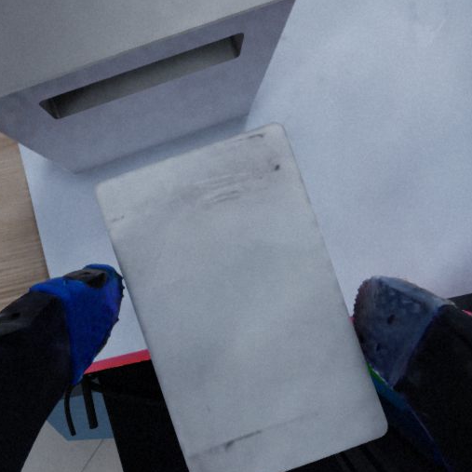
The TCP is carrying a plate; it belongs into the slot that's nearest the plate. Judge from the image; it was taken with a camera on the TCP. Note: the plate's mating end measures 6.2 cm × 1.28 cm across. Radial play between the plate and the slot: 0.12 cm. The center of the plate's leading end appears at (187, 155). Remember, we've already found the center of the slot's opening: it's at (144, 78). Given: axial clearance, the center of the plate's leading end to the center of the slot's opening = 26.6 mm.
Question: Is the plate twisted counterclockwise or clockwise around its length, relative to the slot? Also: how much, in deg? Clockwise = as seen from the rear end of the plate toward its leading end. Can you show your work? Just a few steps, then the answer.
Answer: Across its leading end, its midline runs from (96, 186) to (277, 125)
Matched to the slot, that would run from (97, 186) to (277, 125)
So it's rolled about 0°
So: 0°

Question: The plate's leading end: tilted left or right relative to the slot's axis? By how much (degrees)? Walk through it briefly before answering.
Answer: Leading end at (187, 155)
50 mm back along its center line: (238, 304)
If it were straight, that would be at (237, 302)
The difference has a component of 0.1 px left
At about 3.08 px/mm, that's 0.1 / 3.08 = 0.0 mm
Its rear end leans asin(0.0 / 50) = 0° that way
So: 0°

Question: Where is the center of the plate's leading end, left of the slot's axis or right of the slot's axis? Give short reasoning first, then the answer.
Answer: Leading end at (187, 155), slot at (144, 78)
Gap along the axis ≈ 26.6 mm
Pushed straight in, it lands at (159, 73)
Its miss has a component of 15.1 px right
Scale that way ≈ 3.2 px/mm
Offset = 15.1 / 3.2 = 4.7 mm
So: Right

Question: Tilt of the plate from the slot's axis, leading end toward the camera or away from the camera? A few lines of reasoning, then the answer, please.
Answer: Leading end at (187, 155)
50 mm back along its center line: (238, 304)
If it were straight, that would be at (237, 302)
The difference has a component of 2.7 px toward the camera
At about 0.59 px/mm, that's 2.7 / 0.59 = 4.6 mm
Its rear end leans asin(4.6 / 50) = 5° that way, so its leading end points away from the camera
So: Away
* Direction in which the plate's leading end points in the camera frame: [-0.33, -0.95, 0.00]
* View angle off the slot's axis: 66°
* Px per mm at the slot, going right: 3.2
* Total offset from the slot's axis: 4.7 mm
